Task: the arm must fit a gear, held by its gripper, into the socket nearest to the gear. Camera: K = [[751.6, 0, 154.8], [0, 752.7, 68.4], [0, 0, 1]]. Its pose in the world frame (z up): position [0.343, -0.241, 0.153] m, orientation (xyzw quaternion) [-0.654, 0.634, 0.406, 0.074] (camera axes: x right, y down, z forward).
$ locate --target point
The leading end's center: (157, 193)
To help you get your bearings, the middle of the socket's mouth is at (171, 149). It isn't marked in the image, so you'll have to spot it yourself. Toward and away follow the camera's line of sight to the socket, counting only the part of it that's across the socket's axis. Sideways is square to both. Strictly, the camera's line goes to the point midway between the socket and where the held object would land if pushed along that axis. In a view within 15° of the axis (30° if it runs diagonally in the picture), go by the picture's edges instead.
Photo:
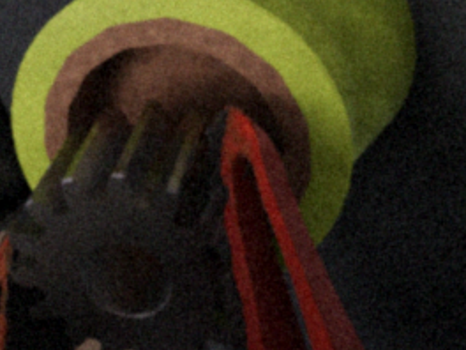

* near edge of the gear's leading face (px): (200, 110)
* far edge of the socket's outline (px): (130, 229)
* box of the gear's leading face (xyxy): [56, 99, 264, 277]
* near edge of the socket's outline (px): (217, 57)
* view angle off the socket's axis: 32 degrees
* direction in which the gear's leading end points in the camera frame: [0.21, -0.43, 0.88]
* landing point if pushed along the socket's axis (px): (159, 189)
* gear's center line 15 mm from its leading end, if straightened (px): (135, 237)
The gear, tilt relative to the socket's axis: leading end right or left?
left
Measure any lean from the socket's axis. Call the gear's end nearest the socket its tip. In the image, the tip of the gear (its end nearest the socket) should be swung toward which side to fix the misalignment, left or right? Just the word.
right
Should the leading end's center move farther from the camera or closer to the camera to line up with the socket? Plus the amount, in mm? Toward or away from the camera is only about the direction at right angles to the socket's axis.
10 mm closer
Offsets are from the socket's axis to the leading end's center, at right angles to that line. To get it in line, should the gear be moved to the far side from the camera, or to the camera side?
To the camera side, 10 mm.
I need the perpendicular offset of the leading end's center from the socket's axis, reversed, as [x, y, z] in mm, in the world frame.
[9.1, -2.8, -2.1]
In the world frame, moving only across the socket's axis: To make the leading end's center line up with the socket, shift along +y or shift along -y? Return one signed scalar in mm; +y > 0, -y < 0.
-3
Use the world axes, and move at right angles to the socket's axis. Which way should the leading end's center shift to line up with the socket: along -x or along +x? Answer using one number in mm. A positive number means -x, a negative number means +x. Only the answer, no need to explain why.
-9
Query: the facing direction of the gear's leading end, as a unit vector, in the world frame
[-0.03, 0.45, -0.89]
